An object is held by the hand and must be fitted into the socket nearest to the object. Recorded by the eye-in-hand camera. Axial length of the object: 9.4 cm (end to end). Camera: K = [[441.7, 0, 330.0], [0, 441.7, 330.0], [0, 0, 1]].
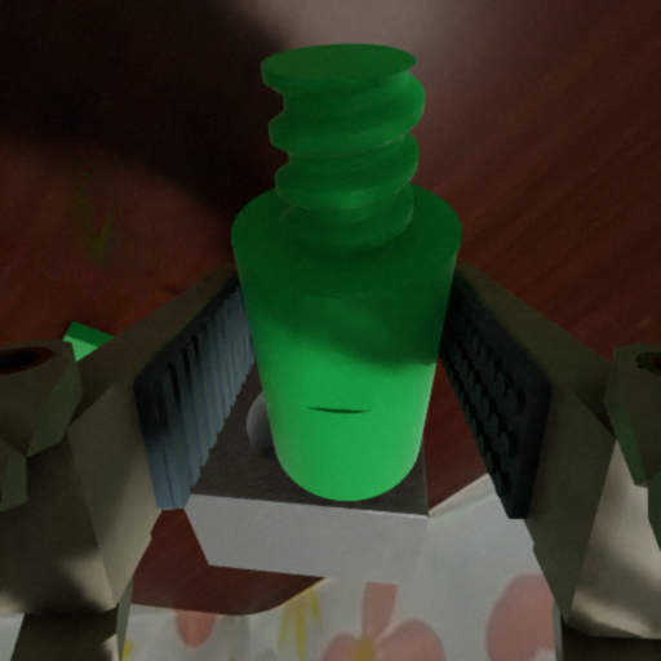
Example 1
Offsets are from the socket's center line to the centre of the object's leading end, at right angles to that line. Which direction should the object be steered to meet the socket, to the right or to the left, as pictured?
It should be steered to the left.
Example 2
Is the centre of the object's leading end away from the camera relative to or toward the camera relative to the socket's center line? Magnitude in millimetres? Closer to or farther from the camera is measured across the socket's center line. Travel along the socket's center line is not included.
toward, 33.6 mm
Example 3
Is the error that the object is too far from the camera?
No
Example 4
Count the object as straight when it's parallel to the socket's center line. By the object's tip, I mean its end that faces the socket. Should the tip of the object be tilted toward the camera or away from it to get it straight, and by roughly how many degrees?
Toward the camera, 3.1°
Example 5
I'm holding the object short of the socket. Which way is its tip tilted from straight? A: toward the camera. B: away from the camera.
B
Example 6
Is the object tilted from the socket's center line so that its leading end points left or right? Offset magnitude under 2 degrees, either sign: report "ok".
ok
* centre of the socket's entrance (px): [306, 417]
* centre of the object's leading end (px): [346, 430]
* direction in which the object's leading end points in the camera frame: [0.03, 0.73, 0.68]
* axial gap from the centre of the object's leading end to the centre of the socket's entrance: 34.8 mm
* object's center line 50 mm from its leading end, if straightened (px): [349, 287]
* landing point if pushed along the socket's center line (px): [345, 494]
